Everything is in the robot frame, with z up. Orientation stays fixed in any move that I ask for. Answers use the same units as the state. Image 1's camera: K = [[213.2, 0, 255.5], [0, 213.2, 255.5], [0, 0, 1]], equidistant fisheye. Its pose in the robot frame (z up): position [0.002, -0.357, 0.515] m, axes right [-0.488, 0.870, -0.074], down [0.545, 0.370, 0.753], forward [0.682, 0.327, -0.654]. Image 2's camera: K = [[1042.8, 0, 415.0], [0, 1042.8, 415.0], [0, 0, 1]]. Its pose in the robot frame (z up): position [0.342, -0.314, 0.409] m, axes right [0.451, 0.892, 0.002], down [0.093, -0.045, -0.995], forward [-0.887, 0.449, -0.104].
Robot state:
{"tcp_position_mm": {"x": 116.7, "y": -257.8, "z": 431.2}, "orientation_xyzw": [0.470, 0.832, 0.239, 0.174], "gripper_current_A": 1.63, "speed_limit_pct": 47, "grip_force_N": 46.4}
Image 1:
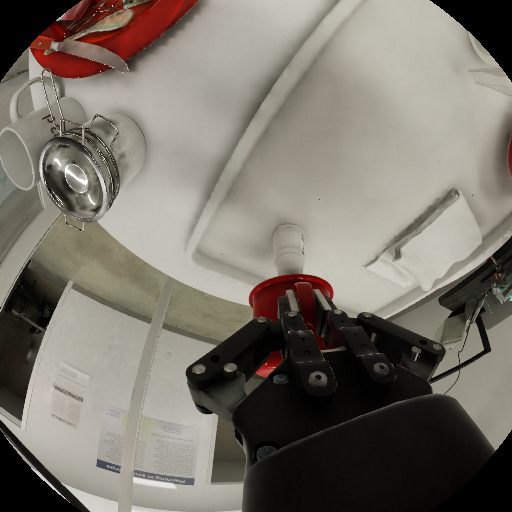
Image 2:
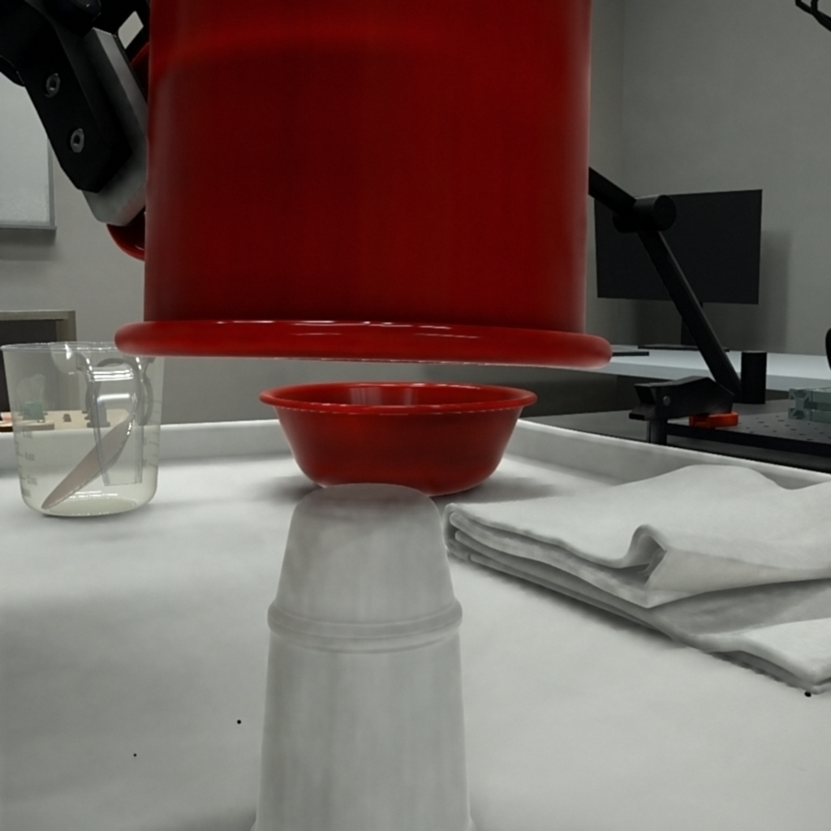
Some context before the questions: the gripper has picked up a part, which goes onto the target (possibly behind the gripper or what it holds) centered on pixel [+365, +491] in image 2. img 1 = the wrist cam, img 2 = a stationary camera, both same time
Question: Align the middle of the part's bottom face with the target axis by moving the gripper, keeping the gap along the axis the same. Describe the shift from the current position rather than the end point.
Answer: {"x": 0.1, "y": -0.1, "z": 0.0}
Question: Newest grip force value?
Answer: 46.4 N
